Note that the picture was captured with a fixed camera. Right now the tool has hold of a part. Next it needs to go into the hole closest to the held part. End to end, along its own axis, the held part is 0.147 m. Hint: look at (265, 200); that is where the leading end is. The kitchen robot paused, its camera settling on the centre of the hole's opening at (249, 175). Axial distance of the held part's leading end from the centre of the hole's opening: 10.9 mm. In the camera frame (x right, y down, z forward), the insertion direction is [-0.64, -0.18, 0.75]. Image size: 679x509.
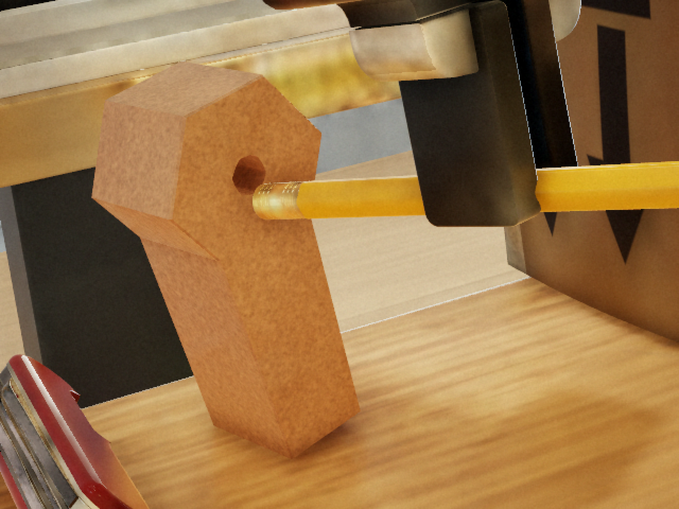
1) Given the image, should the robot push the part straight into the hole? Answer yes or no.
No. Swing the part's back end 10.8 degrees toward the bottom of the picture, pivoting on its leading end. Move the part 4.2 mm toward the top of the picture and 2.9 mm further from the camera. Then guide it straight in.
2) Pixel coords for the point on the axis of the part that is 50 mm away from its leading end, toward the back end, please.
(448, 193)
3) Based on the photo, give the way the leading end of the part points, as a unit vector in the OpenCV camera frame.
[-0.69, 0.00, 0.73]
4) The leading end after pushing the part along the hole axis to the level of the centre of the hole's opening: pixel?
(233, 192)
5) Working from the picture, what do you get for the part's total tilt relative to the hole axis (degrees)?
10.8 degrees
